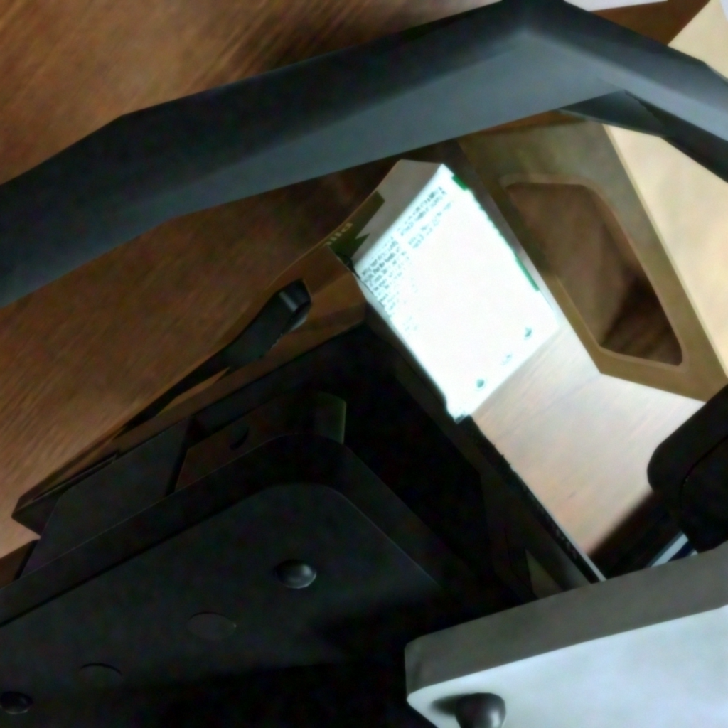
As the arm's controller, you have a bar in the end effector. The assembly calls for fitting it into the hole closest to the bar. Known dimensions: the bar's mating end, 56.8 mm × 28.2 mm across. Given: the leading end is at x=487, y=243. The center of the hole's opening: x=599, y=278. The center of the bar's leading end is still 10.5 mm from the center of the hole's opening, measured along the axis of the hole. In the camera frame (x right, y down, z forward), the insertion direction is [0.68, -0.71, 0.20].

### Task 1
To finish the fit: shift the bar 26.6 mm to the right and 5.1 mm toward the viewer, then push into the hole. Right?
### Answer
Not yet. Swing the bar's rear end 2° to the right and 9° toward the viewer, pivoting on its leading end. Then make that move, and push it straight in.
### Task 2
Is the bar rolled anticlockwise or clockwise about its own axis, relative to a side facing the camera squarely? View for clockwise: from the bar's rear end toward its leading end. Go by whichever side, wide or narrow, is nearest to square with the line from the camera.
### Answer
clockwise
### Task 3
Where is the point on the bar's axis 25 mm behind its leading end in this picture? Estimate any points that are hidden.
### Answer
x=418, y=312
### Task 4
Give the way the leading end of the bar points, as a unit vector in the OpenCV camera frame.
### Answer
[0.71, -0.71, 0.04]
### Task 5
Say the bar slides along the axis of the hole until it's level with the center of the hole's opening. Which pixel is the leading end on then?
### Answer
x=513, y=216
